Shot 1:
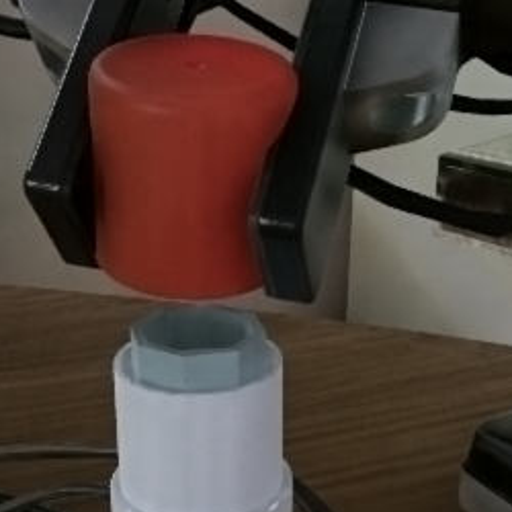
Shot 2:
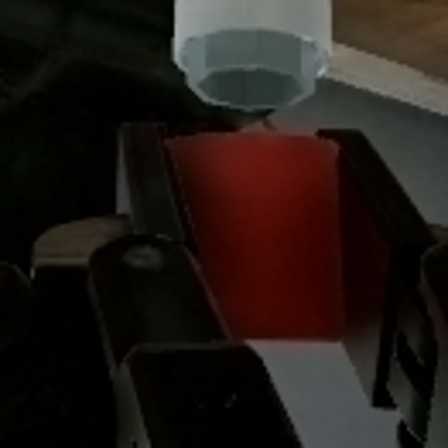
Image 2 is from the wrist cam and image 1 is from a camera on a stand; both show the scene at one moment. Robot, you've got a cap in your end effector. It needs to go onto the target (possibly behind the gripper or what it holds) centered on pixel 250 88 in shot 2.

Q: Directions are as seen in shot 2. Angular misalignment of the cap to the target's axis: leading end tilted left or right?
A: Left
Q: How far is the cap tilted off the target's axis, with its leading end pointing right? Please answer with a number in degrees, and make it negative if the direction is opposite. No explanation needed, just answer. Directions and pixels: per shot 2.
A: -3
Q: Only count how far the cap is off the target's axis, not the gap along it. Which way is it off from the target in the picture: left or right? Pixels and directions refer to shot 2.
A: Left
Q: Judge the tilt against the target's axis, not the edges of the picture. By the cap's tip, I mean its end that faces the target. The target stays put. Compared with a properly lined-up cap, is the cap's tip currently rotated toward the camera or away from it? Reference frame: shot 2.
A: The tip is rotated 10° toward the camera.
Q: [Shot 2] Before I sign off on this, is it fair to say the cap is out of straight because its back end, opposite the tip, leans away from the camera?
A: Yes
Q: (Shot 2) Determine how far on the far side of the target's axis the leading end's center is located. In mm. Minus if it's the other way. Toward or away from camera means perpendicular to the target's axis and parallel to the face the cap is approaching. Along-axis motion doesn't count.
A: -2.4
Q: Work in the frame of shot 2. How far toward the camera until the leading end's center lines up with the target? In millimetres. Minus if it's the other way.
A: -2.4
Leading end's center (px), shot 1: (193, 251)
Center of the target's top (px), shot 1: (197, 328)
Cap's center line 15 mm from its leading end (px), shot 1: (194, 149)
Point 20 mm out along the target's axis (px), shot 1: (193, 188)
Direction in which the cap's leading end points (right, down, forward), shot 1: [-0.07, 0.85, 0.52]
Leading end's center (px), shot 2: (244, 148)
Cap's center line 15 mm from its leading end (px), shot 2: (248, 254)
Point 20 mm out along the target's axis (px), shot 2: (247, 218)
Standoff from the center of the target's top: 10.4 mm
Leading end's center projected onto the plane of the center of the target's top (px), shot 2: (246, 81)
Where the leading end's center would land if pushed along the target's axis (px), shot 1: (195, 321)
